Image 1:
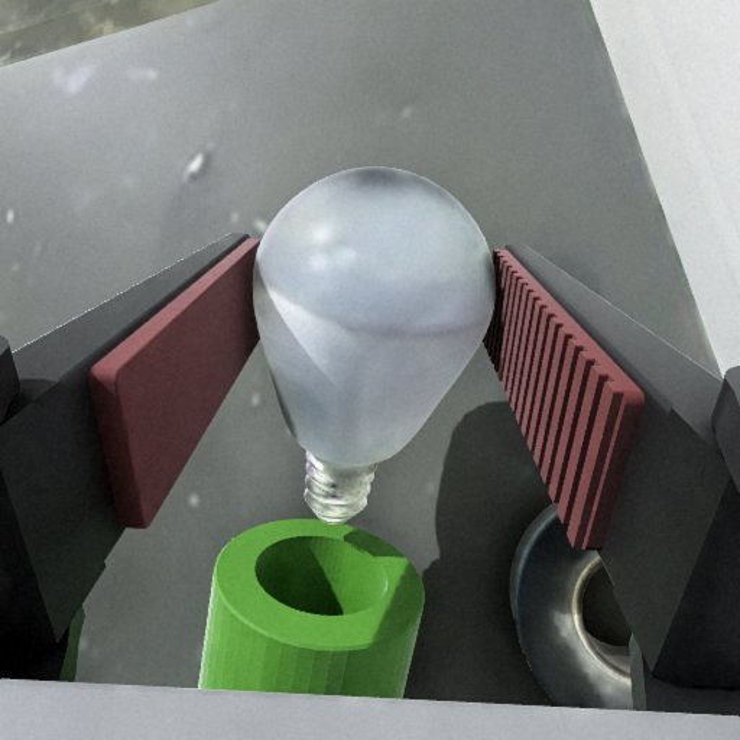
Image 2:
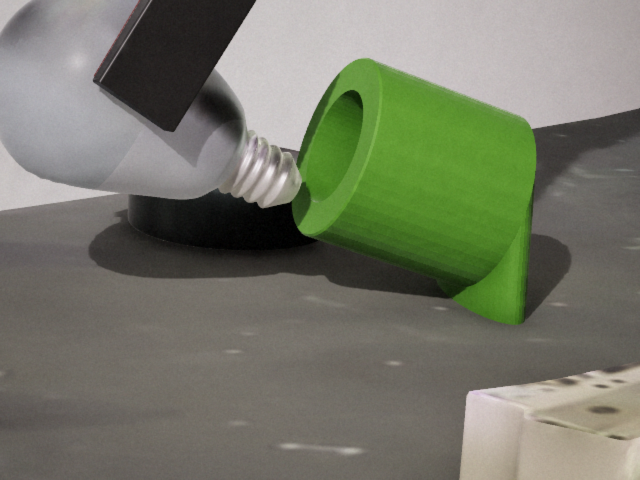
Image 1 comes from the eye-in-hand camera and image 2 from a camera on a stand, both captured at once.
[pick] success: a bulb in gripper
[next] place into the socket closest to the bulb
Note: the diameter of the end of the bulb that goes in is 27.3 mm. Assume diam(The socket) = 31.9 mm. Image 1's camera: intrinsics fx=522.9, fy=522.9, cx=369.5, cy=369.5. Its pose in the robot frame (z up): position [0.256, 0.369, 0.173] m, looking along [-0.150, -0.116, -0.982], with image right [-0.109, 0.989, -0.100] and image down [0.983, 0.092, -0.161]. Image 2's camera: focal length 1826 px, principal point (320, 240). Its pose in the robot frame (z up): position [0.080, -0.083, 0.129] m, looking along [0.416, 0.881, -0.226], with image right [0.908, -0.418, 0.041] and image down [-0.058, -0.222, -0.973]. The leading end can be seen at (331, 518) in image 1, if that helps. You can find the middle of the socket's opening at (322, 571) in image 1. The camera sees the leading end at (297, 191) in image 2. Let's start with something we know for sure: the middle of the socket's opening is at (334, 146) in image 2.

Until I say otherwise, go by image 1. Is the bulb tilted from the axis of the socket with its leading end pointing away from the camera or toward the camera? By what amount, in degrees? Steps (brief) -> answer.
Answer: If it were straight, the bulb would be seen about 62° from end-on
It's seen about 54° from end-on
Its tail end leans 62 - 54 = 8° toward the camera, so its leading end points away from the camera
Answer: 8° away
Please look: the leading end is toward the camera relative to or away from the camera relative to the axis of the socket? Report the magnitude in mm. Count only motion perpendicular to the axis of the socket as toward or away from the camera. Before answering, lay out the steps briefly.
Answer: Image 1: leading end at (331, 518), socket at (322, 571)
Image 2: leading end at (297, 191), socket at (334, 146)
Let g be the gap along the axis, d the offset away from image 1's camera, and s the offset to the right in image 1
s ≈ 0.0 mm
In image 1 it looks 13.0 mm out along the axis: 0.84 g + 0.55 d = 13.0
In image 2 it looks 14.5 mm across the axis (down is positive): 1.0 d + 0.09 s = 14.5
Solving: g = 6.0 mm, d = 14.5 mm
Answer: 14.5 mm away
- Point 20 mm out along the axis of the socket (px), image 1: (336, 494)
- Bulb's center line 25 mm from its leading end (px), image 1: (346, 434)
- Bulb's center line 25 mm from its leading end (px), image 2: (216, 149)
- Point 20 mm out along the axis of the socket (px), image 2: (266, 121)
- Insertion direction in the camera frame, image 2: [0.88, 0.30, 0.37]
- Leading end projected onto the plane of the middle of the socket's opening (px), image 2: (317, 198)
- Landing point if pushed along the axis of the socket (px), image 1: (328, 539)
